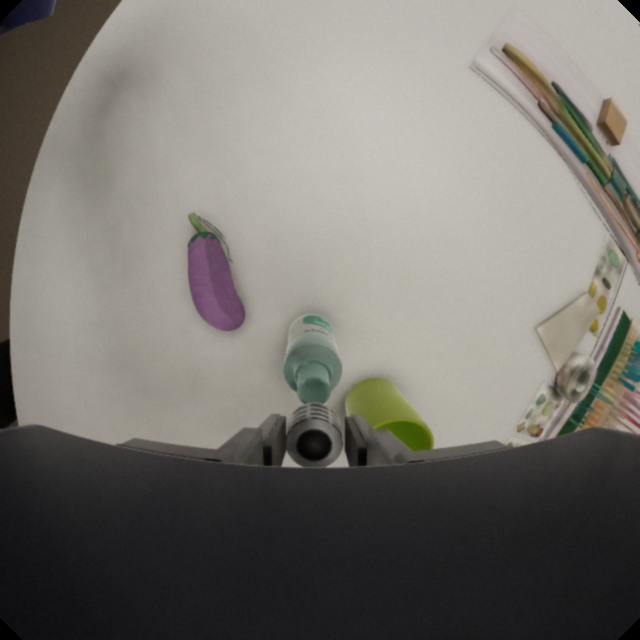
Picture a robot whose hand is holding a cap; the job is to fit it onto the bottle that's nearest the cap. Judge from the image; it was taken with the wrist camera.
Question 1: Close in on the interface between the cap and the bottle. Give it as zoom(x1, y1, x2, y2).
zoom(250, 310, 410, 470)
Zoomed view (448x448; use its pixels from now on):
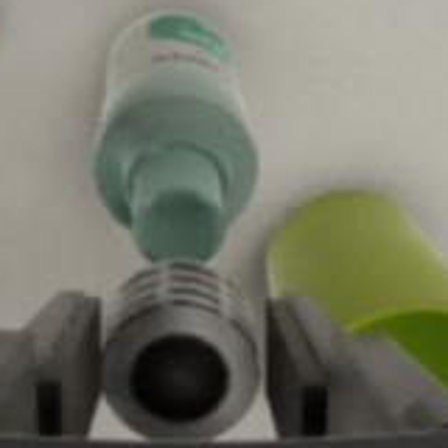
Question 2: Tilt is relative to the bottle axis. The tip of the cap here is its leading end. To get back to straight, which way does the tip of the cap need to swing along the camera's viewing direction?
Toward the camera
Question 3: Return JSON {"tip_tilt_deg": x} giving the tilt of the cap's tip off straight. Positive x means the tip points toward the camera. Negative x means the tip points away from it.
{"tip_tilt_deg": -15}
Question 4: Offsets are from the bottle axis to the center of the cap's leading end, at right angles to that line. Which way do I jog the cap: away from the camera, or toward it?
toward
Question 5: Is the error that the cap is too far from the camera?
Yes
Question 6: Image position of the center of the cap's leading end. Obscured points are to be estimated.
(179, 328)
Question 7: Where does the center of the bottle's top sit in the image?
(178, 230)
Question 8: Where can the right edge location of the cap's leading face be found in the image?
(254, 325)
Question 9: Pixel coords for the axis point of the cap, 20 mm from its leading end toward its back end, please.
(179, 371)
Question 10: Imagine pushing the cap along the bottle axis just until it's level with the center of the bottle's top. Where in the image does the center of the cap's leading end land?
(176, 249)
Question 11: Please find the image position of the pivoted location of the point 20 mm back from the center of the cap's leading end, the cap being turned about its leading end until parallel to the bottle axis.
(182, 397)
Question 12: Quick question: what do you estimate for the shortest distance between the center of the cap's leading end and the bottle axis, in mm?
4.8 mm
